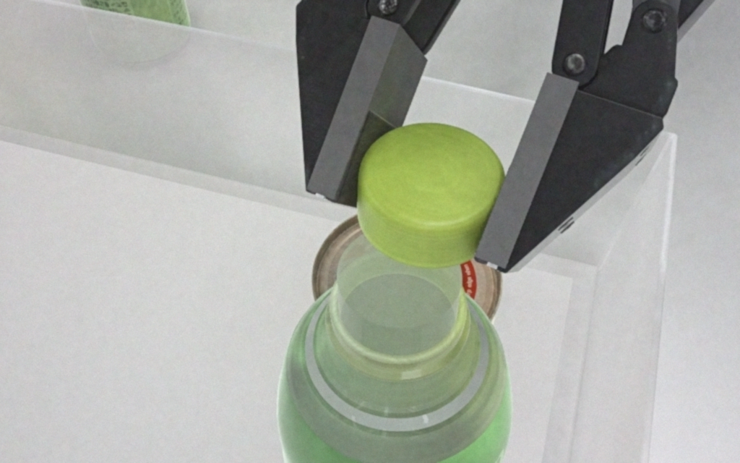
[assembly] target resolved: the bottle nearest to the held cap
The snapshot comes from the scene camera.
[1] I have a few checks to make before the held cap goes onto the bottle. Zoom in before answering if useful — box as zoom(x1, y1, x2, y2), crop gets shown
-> zoom(250, 20, 550, 320)
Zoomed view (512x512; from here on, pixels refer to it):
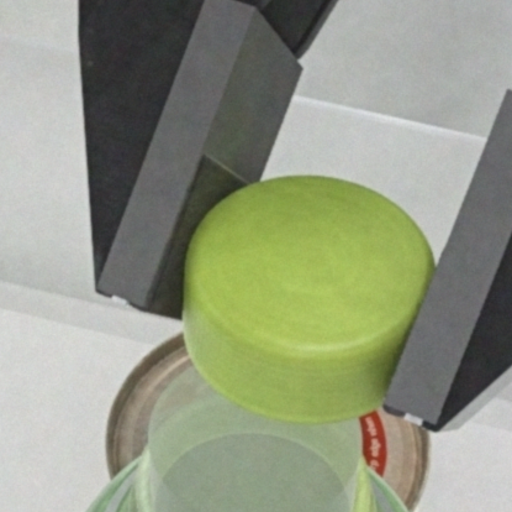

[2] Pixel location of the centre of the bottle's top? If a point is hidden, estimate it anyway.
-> (254, 433)

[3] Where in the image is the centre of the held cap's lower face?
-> (304, 325)

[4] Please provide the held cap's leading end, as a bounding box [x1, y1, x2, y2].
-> [183, 236, 426, 424]

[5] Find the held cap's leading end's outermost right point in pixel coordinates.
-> (427, 334)

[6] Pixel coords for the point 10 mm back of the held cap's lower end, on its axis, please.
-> (310, 270)

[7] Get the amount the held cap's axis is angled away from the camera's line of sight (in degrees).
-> 40°

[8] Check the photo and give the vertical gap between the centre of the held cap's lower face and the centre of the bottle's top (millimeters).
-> 4.6 mm

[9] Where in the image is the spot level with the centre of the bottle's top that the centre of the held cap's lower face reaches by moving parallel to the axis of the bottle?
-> (302, 348)

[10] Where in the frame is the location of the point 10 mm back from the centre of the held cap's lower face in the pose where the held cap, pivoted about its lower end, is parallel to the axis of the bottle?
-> (309, 270)

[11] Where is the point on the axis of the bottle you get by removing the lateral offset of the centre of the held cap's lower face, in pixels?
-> (255, 410)

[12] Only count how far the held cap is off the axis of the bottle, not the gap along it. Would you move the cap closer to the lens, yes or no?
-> Yes

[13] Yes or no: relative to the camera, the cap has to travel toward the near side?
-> Yes

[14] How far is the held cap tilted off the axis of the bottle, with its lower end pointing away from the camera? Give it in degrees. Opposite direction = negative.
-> 0

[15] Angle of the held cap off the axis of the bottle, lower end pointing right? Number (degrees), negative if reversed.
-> -1

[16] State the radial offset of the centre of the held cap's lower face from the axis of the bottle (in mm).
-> 14.5 mm
